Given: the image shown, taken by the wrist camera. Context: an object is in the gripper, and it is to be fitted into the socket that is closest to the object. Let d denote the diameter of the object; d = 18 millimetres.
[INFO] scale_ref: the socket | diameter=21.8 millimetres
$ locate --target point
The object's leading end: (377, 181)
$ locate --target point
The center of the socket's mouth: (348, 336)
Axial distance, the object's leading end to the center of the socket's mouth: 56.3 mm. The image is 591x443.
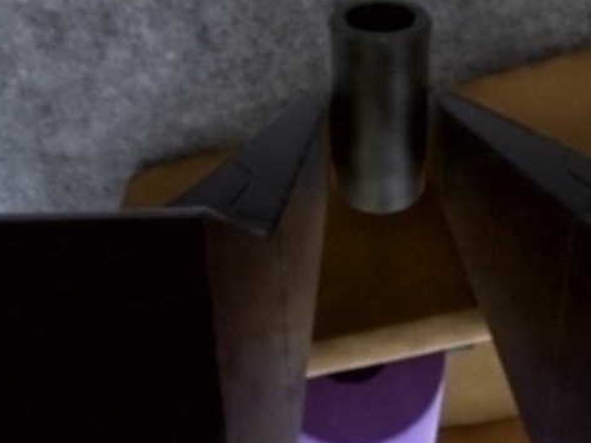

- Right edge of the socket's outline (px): (392, 340)
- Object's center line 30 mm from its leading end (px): (379, 46)
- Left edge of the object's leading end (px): (331, 180)
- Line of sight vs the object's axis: 49 degrees
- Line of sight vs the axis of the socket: 30 degrees
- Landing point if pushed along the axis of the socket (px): (370, 346)
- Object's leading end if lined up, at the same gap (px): (349, 173)

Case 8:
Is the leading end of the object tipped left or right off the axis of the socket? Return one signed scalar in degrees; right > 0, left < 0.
1

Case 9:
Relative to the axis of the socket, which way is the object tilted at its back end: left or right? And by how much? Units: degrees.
Left, 1 degree

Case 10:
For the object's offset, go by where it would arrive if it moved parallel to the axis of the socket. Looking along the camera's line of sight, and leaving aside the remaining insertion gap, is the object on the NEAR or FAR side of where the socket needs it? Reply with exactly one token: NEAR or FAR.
NEAR

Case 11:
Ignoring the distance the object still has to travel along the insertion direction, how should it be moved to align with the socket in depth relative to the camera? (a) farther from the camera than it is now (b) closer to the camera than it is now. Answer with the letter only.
a

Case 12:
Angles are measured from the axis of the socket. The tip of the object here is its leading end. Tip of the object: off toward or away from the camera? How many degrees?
Toward, 5°
